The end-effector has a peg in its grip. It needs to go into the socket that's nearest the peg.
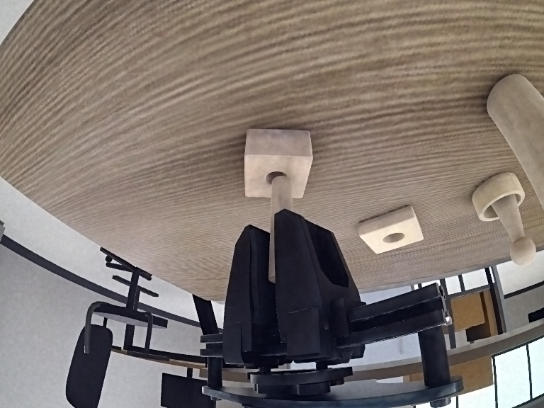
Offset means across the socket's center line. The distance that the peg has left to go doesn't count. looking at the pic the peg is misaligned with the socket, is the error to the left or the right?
to the right
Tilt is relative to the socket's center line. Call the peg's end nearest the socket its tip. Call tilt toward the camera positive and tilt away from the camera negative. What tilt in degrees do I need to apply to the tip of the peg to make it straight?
+4°
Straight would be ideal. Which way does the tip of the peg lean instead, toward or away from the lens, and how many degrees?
Away from the lens, 4°
